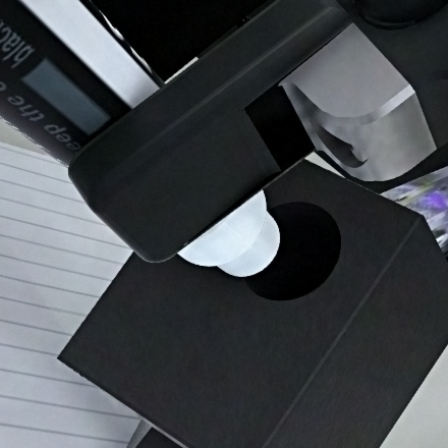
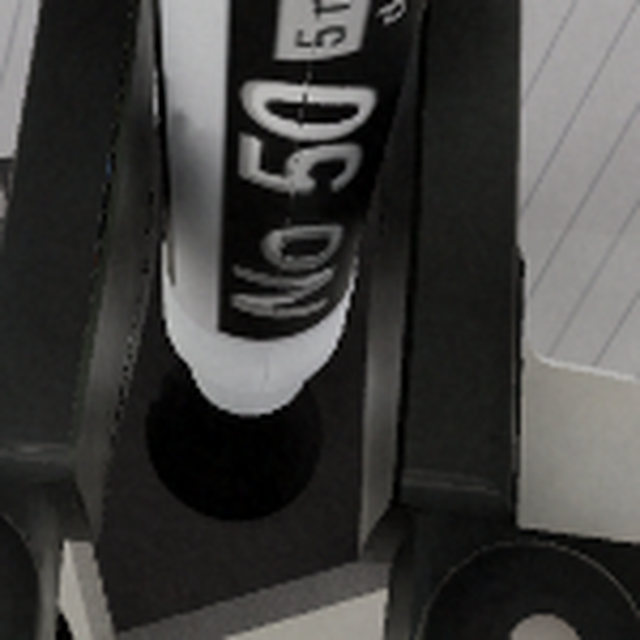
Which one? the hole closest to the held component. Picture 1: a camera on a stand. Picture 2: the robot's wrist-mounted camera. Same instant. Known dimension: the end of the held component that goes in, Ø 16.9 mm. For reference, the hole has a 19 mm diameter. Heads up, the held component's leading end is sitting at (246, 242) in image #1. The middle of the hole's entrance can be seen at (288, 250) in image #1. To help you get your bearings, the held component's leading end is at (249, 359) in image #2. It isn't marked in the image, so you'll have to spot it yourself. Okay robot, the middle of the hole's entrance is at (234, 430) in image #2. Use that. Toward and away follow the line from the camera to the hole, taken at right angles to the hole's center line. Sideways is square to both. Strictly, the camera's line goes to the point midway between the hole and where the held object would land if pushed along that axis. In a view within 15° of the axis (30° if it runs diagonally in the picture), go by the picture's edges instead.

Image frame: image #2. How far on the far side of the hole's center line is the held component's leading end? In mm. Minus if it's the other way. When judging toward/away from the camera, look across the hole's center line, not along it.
5
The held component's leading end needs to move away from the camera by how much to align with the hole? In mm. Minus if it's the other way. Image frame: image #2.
-5
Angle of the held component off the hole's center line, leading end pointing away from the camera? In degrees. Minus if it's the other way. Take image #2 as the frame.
-2
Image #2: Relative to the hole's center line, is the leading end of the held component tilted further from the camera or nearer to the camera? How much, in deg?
2° nearer
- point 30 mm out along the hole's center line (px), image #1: (222, 163)
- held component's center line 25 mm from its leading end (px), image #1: (182, 185)
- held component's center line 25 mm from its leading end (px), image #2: (260, 248)
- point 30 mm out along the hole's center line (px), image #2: (275, 340)
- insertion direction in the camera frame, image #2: [-0.12, 0.45, 0.89]
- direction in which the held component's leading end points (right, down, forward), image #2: [-0.03, 0.52, 0.86]
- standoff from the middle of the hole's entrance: 10 mm
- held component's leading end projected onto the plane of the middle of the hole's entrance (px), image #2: (237, 387)
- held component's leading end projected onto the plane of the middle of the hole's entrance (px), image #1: (266, 267)
